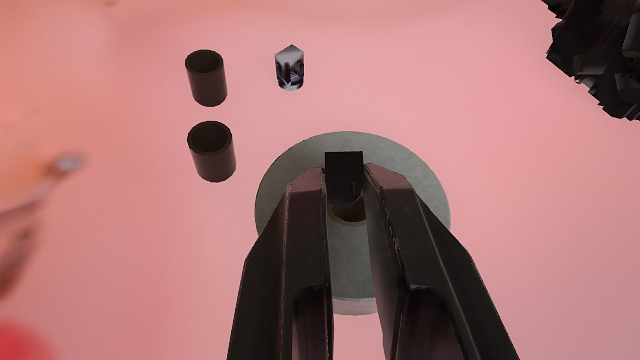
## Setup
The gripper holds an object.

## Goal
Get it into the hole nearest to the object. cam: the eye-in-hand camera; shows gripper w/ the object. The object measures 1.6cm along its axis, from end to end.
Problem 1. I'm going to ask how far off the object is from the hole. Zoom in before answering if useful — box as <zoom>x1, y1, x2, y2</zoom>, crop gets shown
<zoom>280, 100, 420, 240</zoom>
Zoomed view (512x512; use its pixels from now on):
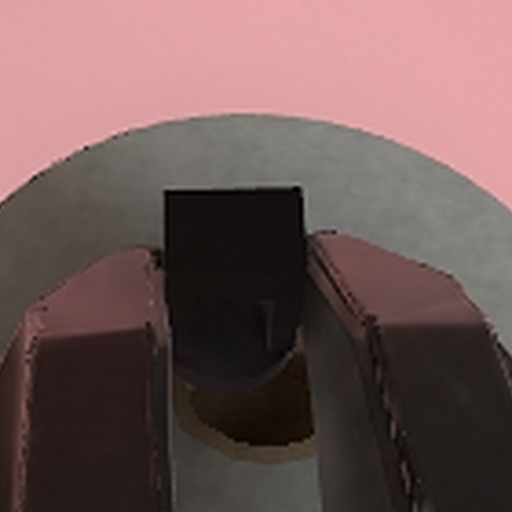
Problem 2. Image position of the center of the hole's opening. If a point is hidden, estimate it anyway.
(264, 377)
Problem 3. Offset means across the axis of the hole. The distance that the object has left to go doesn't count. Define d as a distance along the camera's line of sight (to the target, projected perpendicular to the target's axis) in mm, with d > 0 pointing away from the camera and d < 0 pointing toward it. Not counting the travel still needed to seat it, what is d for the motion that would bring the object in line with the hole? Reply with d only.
1.7
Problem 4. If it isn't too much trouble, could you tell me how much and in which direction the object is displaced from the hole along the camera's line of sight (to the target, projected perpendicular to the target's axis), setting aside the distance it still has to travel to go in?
1.7 mm toward the camera
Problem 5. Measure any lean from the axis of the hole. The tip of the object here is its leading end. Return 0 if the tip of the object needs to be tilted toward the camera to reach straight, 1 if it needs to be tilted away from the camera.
0
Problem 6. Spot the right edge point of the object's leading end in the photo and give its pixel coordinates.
(296, 340)
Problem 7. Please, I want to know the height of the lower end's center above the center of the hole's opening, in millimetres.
9.0 mm
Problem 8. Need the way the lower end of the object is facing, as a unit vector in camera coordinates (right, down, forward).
[0.01, 0.47, 0.88]
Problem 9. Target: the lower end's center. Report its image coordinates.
(225, 330)
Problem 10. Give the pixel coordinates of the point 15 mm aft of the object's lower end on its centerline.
(234, 237)
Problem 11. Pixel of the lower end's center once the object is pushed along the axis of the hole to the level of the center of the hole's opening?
(218, 388)
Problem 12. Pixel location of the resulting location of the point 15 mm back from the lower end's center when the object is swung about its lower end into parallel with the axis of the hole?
(237, 217)
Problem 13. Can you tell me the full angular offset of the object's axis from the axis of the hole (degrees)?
7 degrees
